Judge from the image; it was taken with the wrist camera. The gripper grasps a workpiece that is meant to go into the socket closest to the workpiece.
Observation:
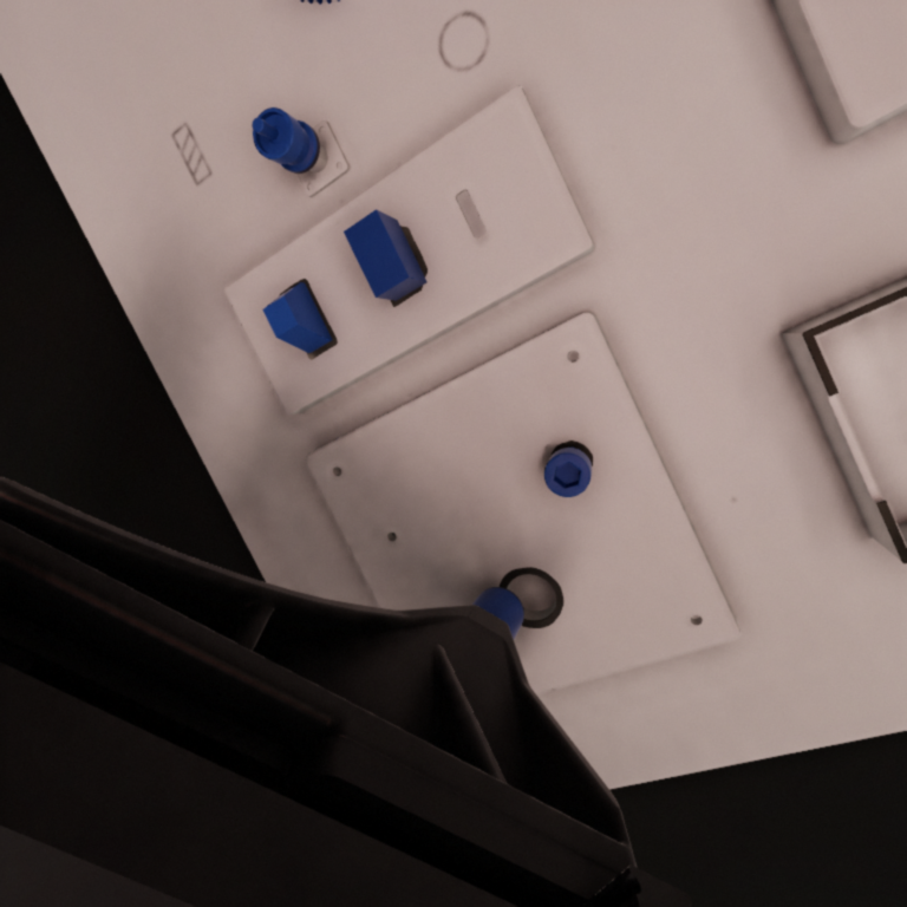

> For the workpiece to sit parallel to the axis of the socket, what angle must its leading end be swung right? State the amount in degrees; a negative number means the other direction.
-4
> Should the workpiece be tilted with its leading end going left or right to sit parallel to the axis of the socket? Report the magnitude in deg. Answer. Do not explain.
4 degrees left
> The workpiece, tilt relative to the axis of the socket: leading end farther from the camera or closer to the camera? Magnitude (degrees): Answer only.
3 degrees farther
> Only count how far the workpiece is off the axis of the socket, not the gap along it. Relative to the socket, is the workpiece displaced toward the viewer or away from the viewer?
Away from the viewer
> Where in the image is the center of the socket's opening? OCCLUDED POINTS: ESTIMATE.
[530, 598]
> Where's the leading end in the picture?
[499, 610]
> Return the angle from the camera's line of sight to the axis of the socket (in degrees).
28
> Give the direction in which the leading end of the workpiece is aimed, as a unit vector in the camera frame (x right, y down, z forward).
[0.33, -0.12, 0.94]
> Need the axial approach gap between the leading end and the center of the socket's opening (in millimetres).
11.0
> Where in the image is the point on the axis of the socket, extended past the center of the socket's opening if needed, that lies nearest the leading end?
[525, 613]
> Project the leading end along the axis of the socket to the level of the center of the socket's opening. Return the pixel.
[506, 595]
